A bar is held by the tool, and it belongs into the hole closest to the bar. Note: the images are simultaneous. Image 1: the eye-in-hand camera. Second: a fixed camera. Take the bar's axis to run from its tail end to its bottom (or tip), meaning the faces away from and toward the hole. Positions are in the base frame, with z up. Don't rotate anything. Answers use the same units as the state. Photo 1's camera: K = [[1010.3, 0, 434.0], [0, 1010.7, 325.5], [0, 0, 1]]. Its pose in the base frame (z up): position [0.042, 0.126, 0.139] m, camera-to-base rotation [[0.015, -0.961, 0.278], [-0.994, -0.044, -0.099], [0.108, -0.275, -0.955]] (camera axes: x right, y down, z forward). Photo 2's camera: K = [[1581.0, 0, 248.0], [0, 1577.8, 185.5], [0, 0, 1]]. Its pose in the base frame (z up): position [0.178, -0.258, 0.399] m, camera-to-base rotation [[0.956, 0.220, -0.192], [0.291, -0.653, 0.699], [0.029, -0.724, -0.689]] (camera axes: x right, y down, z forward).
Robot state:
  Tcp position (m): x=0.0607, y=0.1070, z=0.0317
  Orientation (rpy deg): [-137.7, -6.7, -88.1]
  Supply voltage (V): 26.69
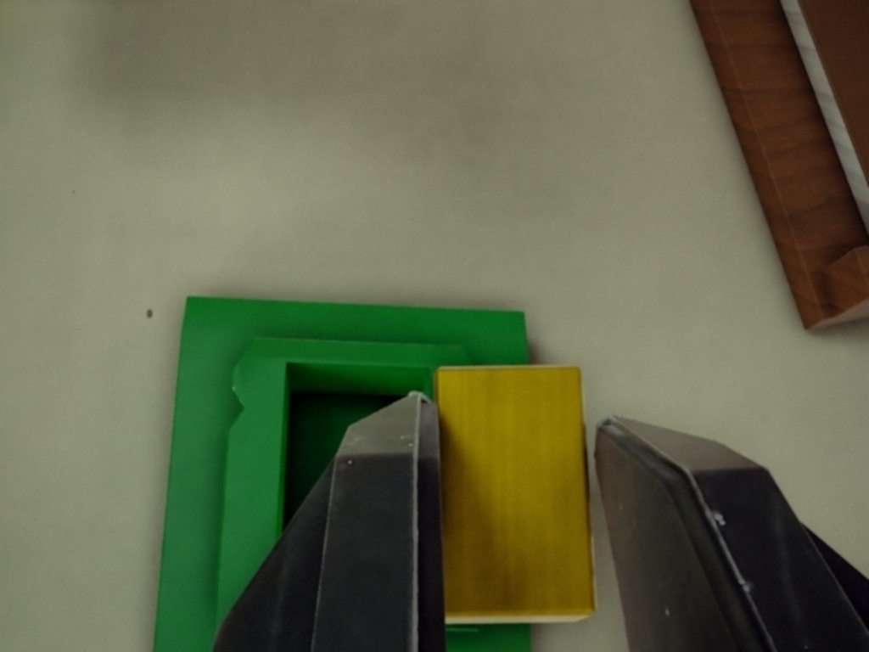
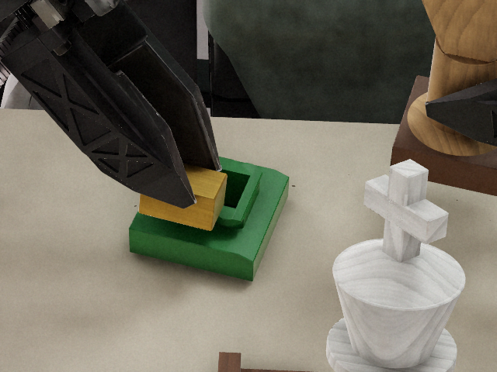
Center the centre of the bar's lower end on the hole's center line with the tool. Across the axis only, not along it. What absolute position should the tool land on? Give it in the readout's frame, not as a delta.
x=0.0637, y=0.1245, z=0.0317
